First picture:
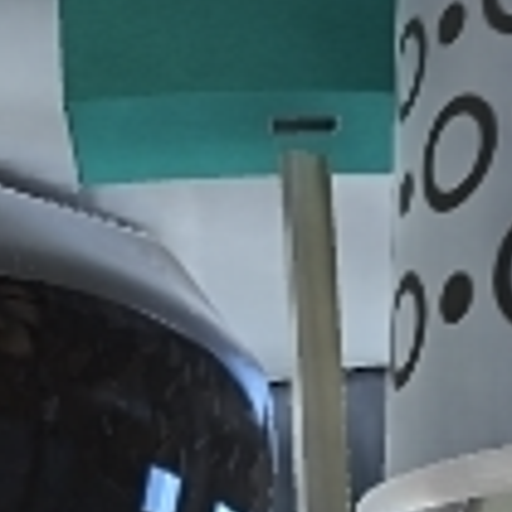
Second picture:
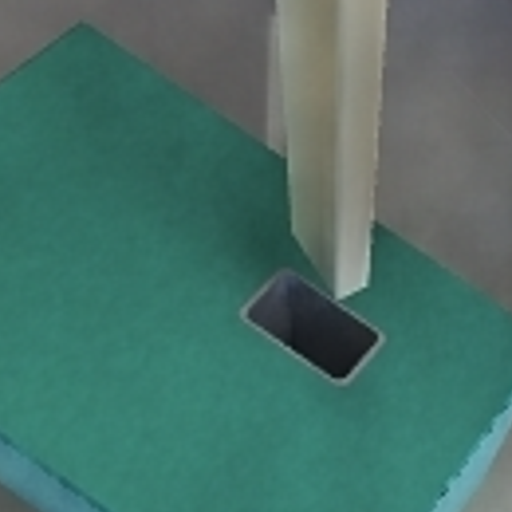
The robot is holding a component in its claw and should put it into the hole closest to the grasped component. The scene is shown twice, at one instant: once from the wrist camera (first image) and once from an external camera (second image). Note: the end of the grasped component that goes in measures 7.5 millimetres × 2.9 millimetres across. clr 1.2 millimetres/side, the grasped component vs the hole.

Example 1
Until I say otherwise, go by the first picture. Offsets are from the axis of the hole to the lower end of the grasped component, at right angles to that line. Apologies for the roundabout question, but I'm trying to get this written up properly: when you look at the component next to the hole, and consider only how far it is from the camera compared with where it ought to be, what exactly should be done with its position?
Move it farther from the camera
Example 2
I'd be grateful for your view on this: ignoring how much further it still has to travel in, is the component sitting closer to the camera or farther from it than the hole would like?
closer
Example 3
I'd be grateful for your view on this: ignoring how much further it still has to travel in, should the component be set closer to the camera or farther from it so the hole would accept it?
farther
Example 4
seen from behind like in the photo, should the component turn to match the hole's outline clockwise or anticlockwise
anticlockwise
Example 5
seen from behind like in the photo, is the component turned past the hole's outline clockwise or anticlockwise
clockwise
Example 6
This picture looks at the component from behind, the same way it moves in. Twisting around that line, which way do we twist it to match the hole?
Counterclockwise.
